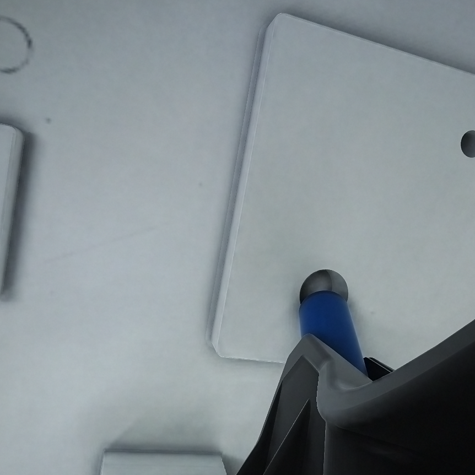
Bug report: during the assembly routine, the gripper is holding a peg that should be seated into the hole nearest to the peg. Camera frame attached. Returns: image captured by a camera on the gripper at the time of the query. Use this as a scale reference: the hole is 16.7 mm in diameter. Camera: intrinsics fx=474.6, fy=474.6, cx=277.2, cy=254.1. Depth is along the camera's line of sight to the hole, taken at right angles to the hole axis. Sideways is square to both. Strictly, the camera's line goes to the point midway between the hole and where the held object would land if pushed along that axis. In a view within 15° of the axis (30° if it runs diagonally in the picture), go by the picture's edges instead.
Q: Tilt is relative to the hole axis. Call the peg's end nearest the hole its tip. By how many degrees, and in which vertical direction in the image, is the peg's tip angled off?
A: 22.1° up

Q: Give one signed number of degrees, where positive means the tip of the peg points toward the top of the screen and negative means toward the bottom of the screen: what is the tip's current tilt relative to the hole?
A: 22.1

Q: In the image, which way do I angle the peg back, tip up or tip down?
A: Tip down

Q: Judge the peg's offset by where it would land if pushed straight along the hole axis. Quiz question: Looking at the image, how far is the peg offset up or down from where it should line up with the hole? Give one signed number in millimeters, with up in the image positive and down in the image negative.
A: -4.8 mm

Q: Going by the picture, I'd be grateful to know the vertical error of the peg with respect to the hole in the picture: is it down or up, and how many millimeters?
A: Down, 4.8 mm

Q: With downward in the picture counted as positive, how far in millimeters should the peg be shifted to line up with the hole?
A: -4.8 mm

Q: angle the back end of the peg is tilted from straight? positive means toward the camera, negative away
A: +4.7°

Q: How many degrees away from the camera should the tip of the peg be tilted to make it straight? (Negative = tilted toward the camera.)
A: -4.7°

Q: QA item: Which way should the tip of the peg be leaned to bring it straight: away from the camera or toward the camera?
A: The tip should be leaned 4.7° toward the camera.
